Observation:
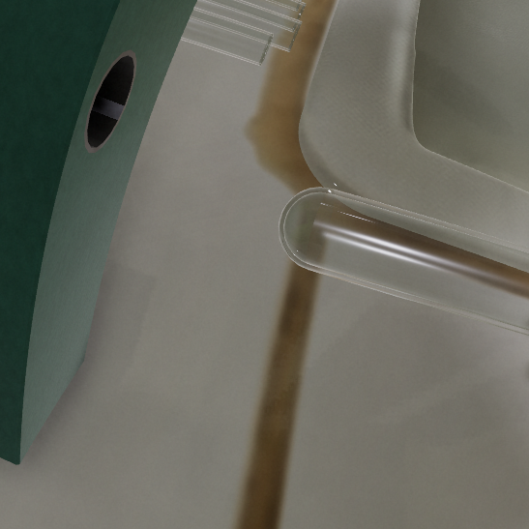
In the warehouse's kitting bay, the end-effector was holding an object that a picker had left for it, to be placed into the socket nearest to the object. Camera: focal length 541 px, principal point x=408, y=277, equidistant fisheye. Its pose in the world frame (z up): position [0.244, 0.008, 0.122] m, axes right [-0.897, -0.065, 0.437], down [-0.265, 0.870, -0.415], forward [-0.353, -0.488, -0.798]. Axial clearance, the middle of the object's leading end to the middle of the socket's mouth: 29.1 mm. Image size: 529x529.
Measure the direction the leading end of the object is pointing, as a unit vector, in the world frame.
[0.93, -0.19, -0.30]
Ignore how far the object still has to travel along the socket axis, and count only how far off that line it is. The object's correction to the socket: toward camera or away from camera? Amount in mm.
Away from camera, 2.0 mm.
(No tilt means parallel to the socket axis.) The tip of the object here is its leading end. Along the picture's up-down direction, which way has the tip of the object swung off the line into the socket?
Downward
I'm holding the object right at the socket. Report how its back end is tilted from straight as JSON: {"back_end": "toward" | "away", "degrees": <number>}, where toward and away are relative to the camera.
{"back_end": "toward", "degrees": 17.6}
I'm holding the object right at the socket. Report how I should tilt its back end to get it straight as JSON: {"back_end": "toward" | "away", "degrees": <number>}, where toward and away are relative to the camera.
{"back_end": "away", "degrees": 17.6}
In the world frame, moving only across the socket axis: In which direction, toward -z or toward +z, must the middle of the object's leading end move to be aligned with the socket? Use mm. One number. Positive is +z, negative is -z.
2.0
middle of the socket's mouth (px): x=111, y=101
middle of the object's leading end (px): x=281, y=217
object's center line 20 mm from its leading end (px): x=423, y=259
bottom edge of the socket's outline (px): x=92, y=148
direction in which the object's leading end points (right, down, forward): [-0.96, -0.29, 0.01]
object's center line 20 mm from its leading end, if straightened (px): x=411, y=269
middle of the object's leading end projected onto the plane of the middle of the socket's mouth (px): x=90, y=141
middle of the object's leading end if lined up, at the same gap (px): x=297, y=176
